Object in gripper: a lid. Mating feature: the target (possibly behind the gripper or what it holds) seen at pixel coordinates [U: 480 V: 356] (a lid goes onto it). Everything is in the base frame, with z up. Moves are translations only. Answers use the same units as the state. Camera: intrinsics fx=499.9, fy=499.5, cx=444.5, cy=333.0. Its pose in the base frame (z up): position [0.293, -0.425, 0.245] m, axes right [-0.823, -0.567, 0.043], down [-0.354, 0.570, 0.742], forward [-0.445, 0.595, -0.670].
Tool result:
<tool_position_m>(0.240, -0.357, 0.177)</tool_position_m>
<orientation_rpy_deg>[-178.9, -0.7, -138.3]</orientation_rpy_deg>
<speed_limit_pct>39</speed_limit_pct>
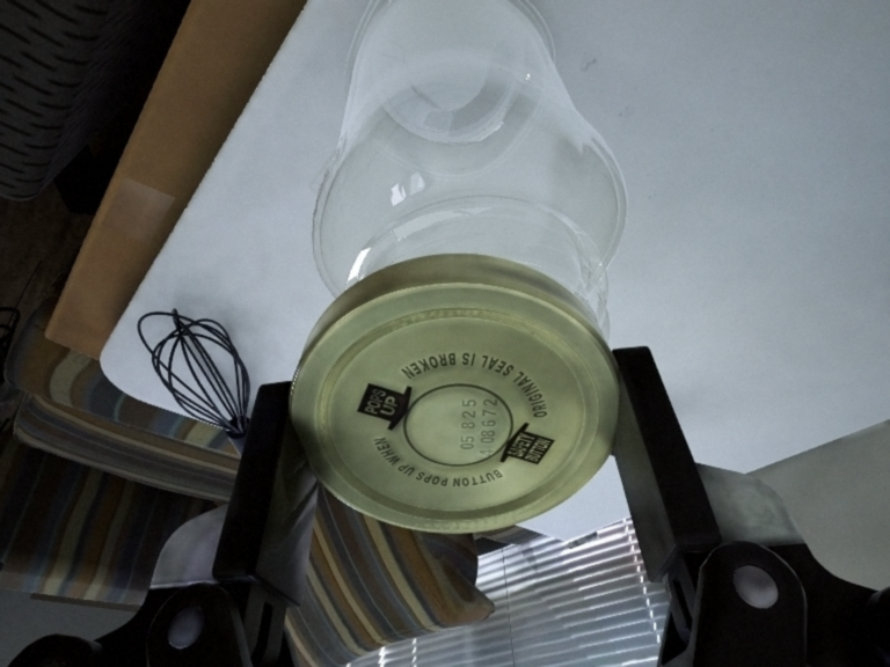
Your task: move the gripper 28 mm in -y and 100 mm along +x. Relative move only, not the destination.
(0.100, -0.028, 0.000)
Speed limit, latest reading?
39%
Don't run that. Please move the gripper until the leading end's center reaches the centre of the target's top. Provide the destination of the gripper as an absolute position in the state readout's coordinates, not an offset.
(0.235, -0.361, 0.167)
